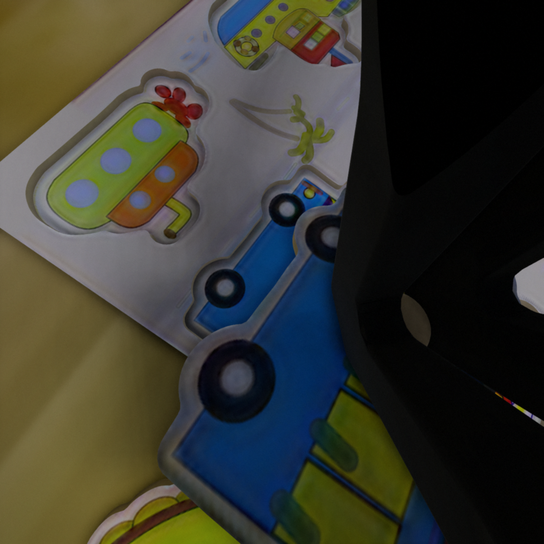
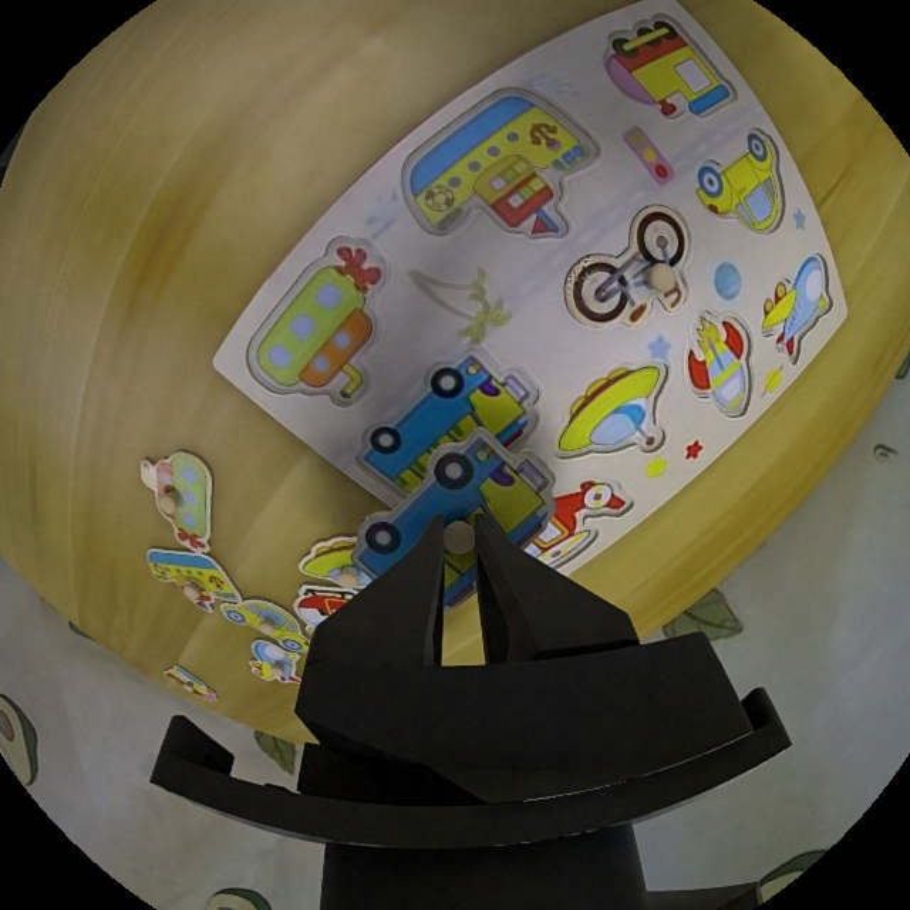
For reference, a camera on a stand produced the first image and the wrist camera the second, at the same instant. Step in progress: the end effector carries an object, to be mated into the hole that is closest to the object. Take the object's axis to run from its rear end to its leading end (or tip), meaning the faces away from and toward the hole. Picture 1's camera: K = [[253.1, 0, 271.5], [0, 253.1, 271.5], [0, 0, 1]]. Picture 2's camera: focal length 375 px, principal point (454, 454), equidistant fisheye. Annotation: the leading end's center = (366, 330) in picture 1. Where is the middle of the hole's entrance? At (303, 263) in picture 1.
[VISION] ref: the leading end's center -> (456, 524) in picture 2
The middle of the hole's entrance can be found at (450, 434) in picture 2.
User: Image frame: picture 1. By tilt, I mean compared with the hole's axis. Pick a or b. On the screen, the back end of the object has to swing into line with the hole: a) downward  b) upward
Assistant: a

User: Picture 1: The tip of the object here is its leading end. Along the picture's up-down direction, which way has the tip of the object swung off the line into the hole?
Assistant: Downward

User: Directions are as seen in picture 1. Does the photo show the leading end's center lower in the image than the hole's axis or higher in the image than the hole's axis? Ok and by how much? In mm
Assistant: 22 mm lower

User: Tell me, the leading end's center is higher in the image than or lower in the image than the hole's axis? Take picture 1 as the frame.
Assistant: Lower

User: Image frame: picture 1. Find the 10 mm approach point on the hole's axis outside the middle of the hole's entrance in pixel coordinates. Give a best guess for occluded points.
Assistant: (311, 256)

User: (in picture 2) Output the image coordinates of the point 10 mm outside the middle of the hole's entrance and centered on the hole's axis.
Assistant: (451, 445)

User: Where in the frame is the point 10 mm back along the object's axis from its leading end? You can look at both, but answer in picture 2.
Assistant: (458, 535)

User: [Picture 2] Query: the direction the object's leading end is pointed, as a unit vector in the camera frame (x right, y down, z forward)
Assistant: [-0.04, -0.21, 0.98]

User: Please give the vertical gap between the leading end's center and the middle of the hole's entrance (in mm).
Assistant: 32

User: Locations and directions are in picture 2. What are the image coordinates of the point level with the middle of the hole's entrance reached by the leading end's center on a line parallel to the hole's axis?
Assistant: (452, 478)

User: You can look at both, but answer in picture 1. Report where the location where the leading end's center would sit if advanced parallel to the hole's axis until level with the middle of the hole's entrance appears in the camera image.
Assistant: (319, 326)

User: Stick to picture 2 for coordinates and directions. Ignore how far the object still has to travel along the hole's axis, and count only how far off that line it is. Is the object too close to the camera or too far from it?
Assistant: Too far
